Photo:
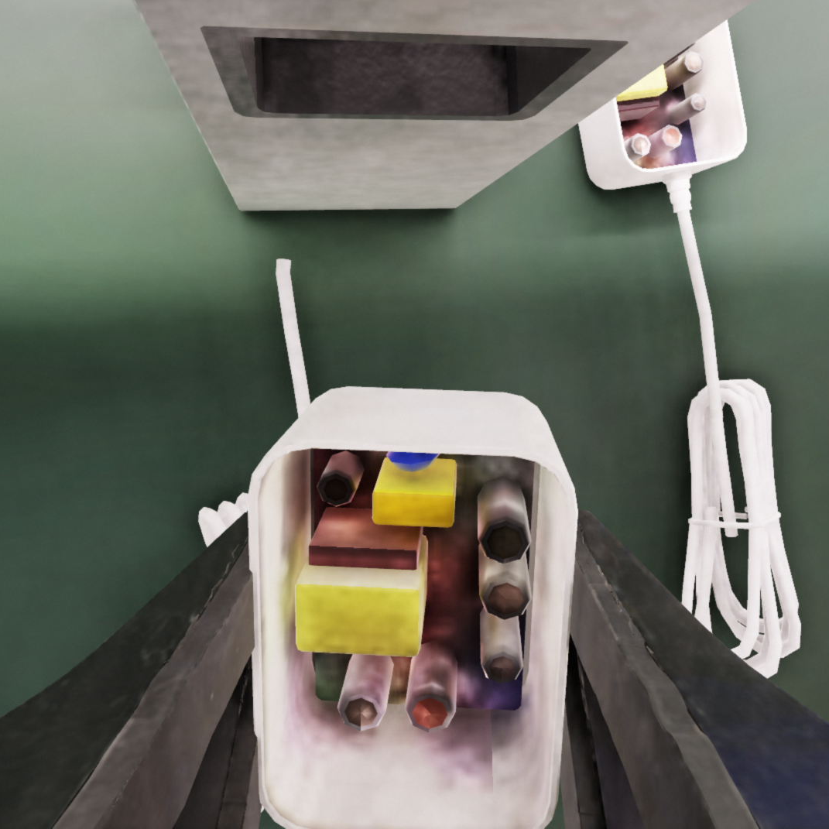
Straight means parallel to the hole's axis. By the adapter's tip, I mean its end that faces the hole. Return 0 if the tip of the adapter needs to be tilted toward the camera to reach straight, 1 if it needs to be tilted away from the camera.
1

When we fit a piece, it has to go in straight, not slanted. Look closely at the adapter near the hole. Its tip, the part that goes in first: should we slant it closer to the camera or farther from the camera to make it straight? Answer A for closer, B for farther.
B

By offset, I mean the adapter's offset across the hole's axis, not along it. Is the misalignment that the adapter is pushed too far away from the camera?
No

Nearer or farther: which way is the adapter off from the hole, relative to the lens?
Nearer

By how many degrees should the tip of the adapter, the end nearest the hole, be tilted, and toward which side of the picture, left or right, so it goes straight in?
4° to the left

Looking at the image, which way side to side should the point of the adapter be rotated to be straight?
Left

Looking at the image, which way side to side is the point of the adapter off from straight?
Right
